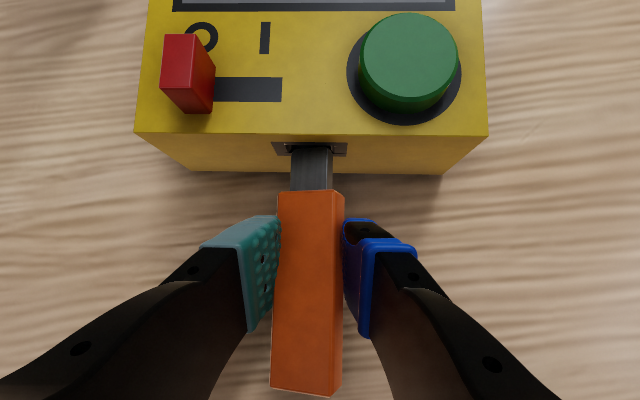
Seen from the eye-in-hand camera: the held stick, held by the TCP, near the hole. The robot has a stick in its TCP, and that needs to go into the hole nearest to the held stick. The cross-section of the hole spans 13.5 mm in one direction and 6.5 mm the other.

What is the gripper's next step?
Roll the stick 19° clockwise, as seen from its rear end. Move the stick 1 mm to the left and 2 mm away from the viewer. Then slide it straight in.
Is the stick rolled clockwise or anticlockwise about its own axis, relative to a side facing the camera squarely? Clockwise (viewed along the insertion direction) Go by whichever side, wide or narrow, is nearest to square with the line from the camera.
anticlockwise
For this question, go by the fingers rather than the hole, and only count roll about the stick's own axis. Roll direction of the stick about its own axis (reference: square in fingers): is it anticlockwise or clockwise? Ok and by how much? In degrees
18° anticlockwise
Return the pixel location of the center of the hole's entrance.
(310, 149)
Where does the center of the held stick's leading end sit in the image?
(312, 149)
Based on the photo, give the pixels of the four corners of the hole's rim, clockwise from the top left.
(286, 145), (332, 146), (332, 153), (289, 152)
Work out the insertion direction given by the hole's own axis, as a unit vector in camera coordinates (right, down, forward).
[0.02, -0.98, 0.17]
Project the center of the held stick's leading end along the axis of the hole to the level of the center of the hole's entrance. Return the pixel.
(312, 147)
